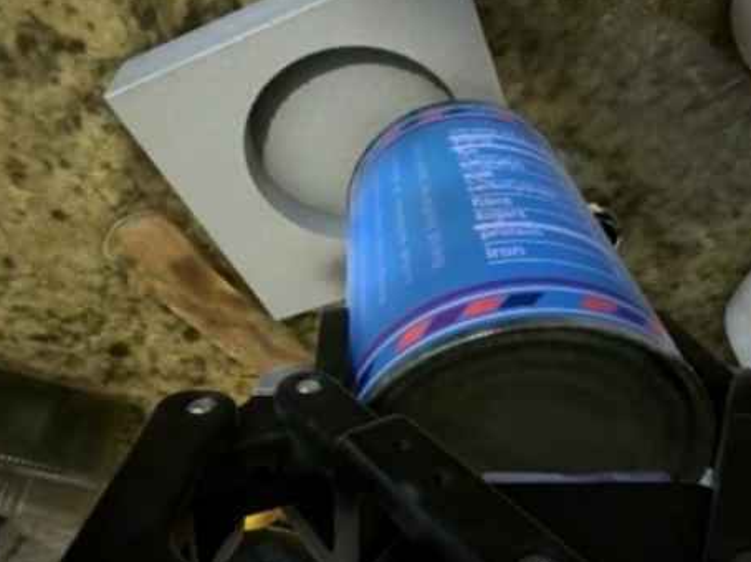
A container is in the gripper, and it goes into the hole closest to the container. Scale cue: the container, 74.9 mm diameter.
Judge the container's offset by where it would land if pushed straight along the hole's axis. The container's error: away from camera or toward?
Away from the camera.
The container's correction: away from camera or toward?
Toward the camera.
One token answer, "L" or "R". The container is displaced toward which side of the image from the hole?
R
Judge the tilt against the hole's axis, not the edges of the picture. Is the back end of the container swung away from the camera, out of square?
No
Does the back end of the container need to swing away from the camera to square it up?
Yes
